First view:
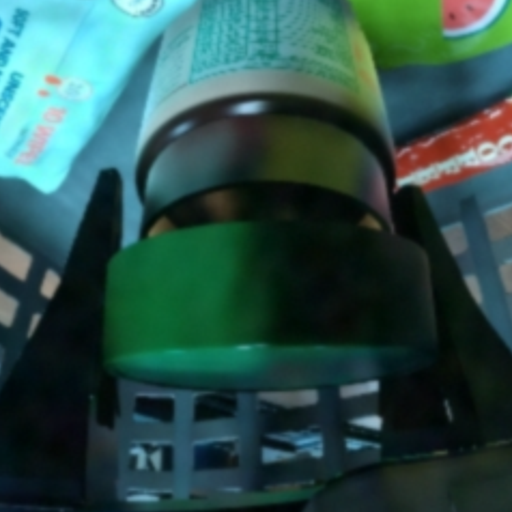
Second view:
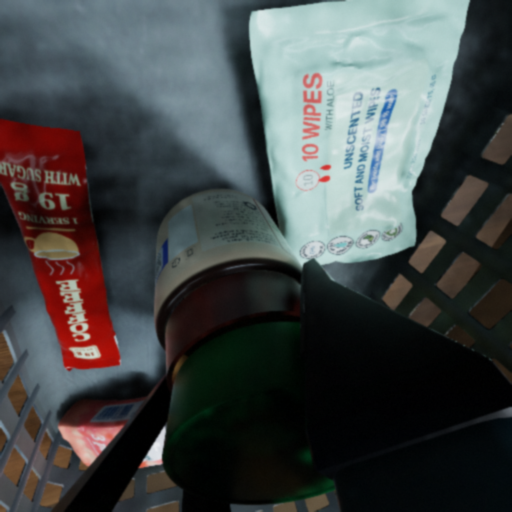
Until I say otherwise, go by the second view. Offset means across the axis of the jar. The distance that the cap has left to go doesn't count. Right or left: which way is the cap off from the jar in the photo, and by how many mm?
Right, 3.8 mm

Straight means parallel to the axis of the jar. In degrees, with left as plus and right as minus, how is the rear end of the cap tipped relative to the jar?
+9.0°

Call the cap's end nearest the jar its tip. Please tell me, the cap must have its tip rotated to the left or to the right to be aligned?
To the left.

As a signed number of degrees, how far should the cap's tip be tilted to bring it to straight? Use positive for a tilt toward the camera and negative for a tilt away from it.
+9.7°

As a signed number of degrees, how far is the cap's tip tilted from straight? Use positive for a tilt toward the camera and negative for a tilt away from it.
-9.7°

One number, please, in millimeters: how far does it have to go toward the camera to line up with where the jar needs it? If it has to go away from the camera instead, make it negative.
+5.1 mm

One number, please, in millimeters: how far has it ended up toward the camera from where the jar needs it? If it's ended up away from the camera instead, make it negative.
-5.1 mm
